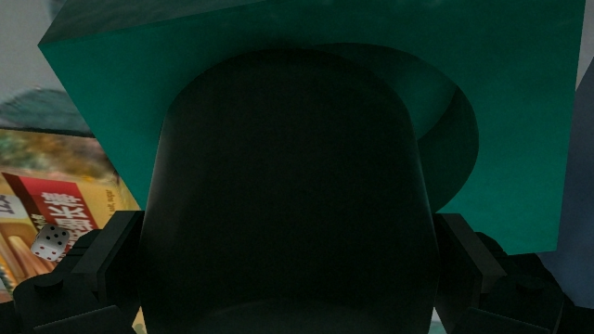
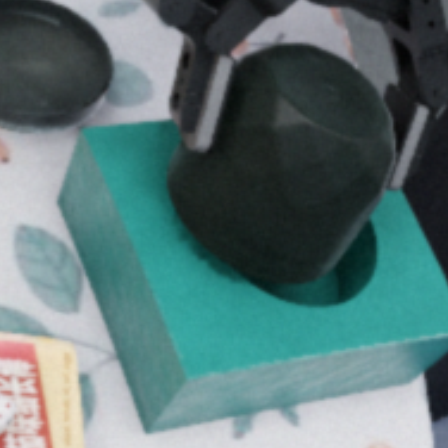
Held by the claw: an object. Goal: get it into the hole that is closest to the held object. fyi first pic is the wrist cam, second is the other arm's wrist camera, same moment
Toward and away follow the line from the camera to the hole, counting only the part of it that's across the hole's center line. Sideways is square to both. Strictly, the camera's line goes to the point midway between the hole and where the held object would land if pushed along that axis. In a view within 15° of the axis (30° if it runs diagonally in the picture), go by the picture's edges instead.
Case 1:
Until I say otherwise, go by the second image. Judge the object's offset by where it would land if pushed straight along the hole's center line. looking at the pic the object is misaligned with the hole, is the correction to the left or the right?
to the right
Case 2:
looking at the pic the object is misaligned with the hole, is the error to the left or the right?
to the left
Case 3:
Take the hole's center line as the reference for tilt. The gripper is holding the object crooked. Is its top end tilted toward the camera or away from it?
away
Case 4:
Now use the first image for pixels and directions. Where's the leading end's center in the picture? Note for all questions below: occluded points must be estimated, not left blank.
[288, 162]
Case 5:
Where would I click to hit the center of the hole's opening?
[342, 156]
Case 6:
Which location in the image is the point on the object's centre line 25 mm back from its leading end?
[288, 222]
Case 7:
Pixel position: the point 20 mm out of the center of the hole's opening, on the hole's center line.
[343, 205]
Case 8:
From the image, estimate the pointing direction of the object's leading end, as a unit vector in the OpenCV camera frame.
[-0.02, -0.64, 0.77]
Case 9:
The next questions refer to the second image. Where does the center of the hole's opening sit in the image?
[289, 219]
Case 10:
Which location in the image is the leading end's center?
[257, 205]
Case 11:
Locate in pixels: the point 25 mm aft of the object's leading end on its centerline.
[282, 165]
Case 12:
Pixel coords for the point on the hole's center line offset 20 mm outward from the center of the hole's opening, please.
[309, 191]
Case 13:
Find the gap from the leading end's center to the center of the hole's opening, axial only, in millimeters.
4.9
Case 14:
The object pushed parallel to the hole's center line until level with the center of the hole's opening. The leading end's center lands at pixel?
[252, 211]
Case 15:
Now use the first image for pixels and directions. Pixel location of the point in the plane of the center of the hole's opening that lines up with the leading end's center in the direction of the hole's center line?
[289, 151]
